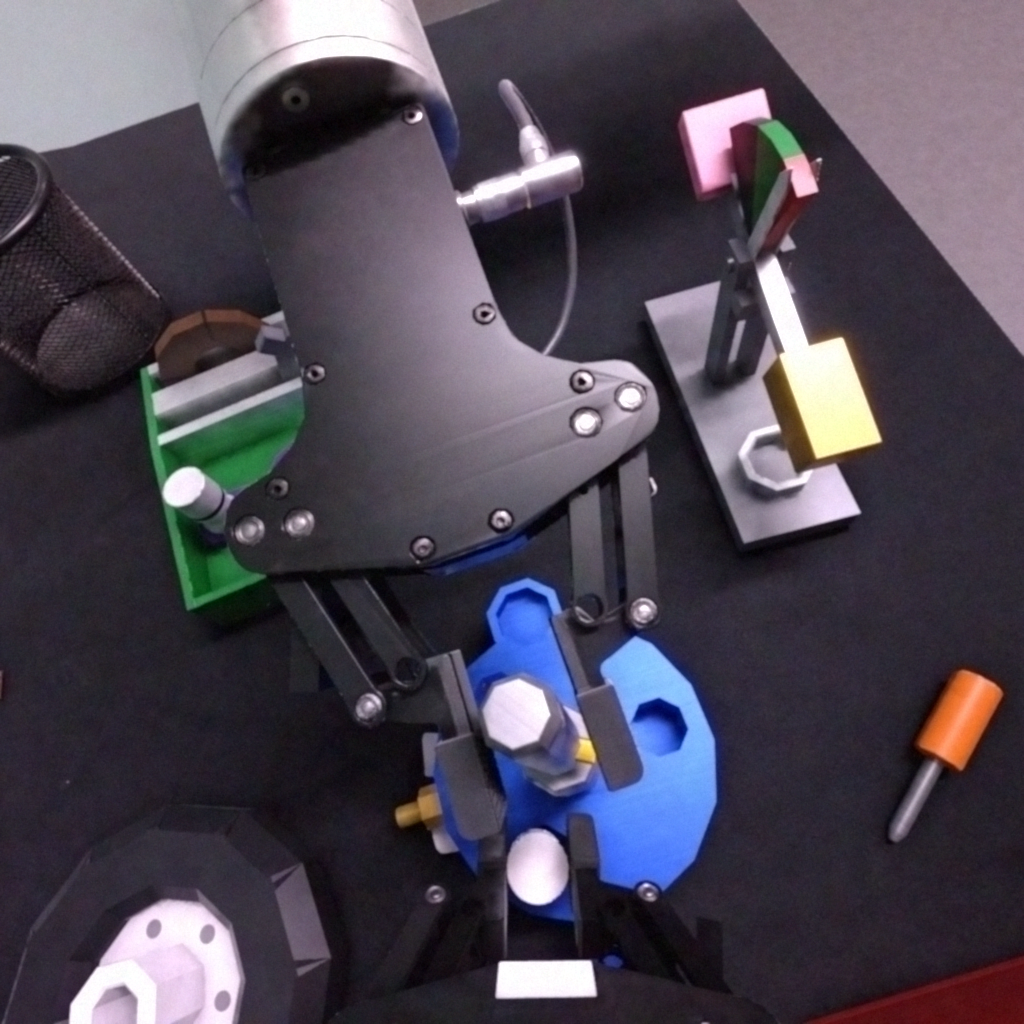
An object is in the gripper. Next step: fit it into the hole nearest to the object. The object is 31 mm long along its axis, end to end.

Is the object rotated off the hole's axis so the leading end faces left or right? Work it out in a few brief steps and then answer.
Leading end at [536, 859]
30 mm back along its center line: [537, 867]
If it were straight, that would be at [523, 868]
The difference has a component of 13.6 px right
At about 3.45 px/mm, that's 13.6 / 3.45 = 3.9 mm
Its rear end leans asin(3.9 / 30) = 7° that way, so its leading end points left
=> Left

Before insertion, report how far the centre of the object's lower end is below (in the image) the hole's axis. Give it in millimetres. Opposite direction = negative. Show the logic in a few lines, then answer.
Leading end at [536, 859], hole at [543, 857]
Gap along the axis ≈ 2.9 mm
Pushed straight in, it lands at [537, 858]
Its miss has a component of 1.0 px down in the image
Scale that way ≈ 3.4 px/mm
Offset = 1.0 / 3.4 = 0.3 mm
=> +0.3

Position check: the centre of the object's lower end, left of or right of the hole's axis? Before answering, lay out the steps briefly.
Leading end at [536, 859], hole at [543, 857]
Gap along the axis ≈ 2.9 mm
Pushed straight in, it lands at [537, 858]
Its miss has a component of 6.2 px left
Scale that way ≈ 2.97 px/mm
Offset = 6.2 / 2.97 = 2.1 mm
=> Left

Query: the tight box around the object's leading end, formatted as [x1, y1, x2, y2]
[509, 828, 563, 890]

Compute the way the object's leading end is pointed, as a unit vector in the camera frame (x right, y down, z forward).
[0.03, 0.42, 0.91]

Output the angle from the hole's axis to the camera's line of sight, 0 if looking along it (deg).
8°

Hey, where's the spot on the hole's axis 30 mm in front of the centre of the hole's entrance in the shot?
[532, 866]
